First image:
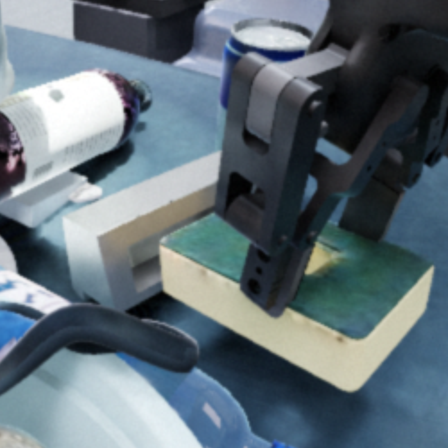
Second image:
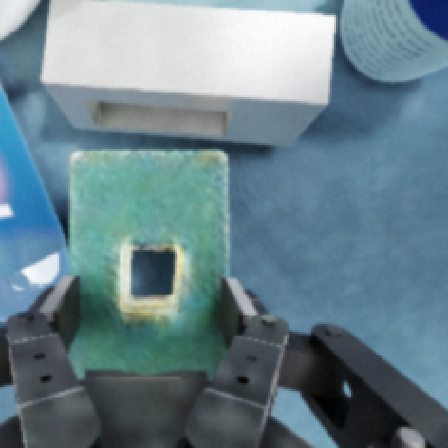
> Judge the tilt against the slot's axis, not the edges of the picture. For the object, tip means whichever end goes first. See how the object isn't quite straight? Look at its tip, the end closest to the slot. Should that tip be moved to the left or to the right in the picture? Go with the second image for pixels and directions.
Right

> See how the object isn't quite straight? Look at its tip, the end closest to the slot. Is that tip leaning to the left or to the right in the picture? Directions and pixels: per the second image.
Left

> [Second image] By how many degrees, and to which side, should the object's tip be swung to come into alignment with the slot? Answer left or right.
6 degrees, right

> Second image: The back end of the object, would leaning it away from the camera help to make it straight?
No

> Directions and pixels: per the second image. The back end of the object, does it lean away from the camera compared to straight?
Yes

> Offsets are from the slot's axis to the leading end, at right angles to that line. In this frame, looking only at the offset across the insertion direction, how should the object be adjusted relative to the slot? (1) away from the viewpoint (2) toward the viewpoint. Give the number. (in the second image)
1

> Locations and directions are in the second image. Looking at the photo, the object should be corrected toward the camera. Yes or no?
No

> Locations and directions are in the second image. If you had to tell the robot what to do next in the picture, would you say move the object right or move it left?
I'd say move it right.

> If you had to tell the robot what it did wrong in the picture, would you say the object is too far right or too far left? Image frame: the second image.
I'd say it's too far left.
